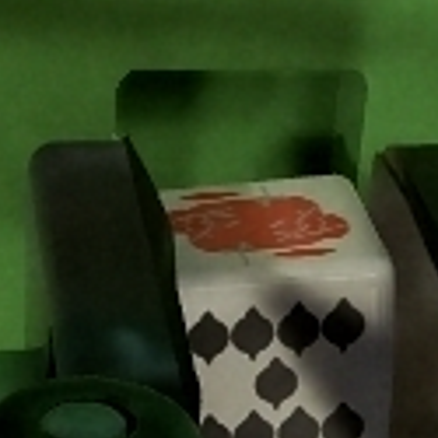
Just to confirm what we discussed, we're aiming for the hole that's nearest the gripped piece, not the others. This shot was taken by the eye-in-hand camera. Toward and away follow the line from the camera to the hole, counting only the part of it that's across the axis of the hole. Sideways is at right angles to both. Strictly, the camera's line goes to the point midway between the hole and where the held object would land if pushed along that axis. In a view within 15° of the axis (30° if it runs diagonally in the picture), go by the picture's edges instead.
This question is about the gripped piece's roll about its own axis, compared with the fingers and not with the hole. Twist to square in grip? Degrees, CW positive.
+6°
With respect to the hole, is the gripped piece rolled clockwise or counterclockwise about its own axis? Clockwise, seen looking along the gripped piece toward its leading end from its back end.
counterclockwise
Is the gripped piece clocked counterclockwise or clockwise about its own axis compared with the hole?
counterclockwise
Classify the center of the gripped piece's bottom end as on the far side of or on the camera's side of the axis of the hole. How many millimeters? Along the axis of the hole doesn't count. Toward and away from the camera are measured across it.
far side, 1.7 mm
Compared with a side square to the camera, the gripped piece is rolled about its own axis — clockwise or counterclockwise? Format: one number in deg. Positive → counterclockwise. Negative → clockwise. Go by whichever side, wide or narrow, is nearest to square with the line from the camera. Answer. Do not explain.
-16
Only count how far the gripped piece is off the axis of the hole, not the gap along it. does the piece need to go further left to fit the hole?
no
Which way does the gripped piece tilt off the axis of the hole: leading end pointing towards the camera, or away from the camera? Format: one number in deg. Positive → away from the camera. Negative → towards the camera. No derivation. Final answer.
1
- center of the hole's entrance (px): (233, 186)
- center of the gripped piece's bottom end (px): (237, 281)
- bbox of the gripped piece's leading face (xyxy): [119, 166, 350, 390]
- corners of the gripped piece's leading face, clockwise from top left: (119, 188), (350, 166), (350, 370), (129, 390)
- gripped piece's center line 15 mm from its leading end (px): (271, 377)
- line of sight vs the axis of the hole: 25°
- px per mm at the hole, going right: 13.6
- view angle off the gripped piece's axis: 27°
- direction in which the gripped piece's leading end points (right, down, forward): [-0.02, -0.48, 0.88]
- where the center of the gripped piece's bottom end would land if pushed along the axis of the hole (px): (214, 215)
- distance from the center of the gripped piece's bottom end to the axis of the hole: 2.7 mm
